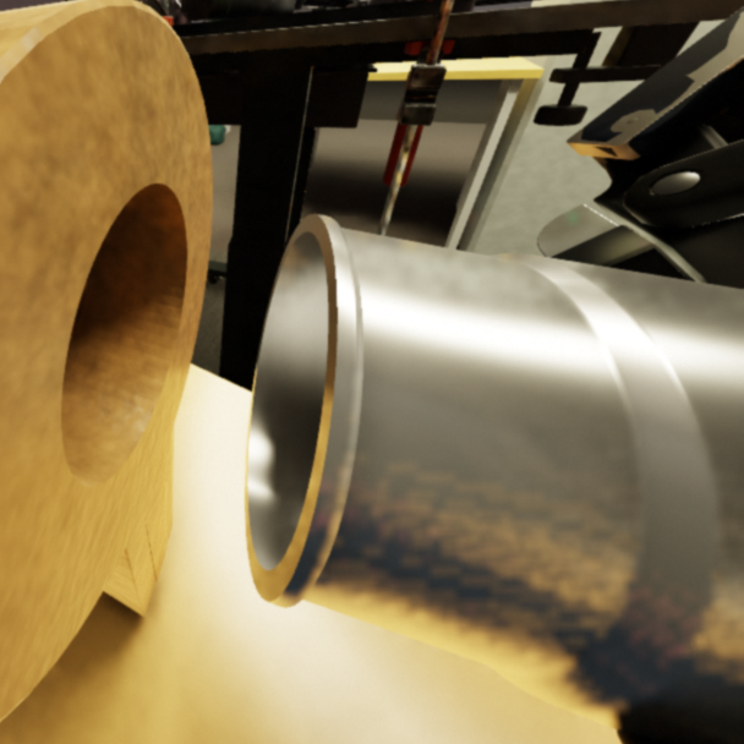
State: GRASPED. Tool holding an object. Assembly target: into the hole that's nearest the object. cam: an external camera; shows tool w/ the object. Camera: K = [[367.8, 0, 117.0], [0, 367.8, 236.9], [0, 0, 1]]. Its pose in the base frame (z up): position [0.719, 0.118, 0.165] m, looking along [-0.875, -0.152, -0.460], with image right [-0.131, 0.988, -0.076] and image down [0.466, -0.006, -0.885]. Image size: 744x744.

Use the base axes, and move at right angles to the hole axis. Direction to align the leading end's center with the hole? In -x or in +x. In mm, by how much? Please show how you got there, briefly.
Move down in the image ≈ -2.6 mm, along [0.67, -0.23, -0.71]
Move away from the camera ≈ 0.4 mm, along [-0.67, 0.23, -0.71]
x: -2.6 × 0.67 + 0.4 × -0.67 = -2.0 mm
Answer: -x, 2.0 mm

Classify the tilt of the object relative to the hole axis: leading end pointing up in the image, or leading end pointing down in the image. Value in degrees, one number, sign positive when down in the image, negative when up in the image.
1

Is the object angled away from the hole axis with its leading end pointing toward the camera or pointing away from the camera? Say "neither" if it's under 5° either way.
toward

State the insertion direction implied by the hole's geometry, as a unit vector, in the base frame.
[-0.33, -0.94, 0.00]

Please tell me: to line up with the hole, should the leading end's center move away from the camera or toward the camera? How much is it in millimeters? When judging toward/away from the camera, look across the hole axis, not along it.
away, 0.4 mm

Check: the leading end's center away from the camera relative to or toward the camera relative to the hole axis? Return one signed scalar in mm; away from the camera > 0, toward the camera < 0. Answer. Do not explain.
-0.4

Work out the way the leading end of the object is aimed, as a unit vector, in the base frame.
[-0.20, -0.97, 0.10]

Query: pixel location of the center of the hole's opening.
(144, 326)

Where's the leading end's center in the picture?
(277, 379)

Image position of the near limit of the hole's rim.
(78, 304)

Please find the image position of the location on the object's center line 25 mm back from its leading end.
(450, 425)

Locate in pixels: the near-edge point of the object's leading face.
(333, 399)

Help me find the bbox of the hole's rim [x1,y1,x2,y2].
[61, 184, 187, 486]

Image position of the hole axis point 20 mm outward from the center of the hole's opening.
(245, 354)

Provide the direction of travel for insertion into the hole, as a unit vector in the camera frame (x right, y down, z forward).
[-0.89, -0.15, 0.43]

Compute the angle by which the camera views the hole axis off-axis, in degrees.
71°

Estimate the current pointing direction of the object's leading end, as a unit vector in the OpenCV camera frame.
[-0.95, -0.18, 0.27]

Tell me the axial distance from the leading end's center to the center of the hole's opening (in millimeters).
25.8 mm

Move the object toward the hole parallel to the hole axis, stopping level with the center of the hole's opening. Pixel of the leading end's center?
(140, 339)

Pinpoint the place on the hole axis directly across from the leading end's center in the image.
(280, 363)

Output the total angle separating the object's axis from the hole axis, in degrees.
10°
